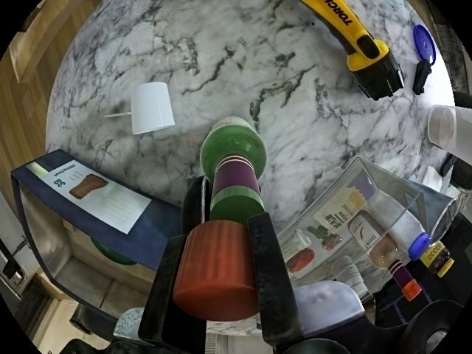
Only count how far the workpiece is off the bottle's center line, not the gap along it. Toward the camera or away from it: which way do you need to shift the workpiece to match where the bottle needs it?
Toward

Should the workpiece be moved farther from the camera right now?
No

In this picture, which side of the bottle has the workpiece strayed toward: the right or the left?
It has strayed toward the left.

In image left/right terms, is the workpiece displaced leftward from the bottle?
Yes

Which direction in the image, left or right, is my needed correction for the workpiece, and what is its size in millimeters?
Right, 5.3 mm
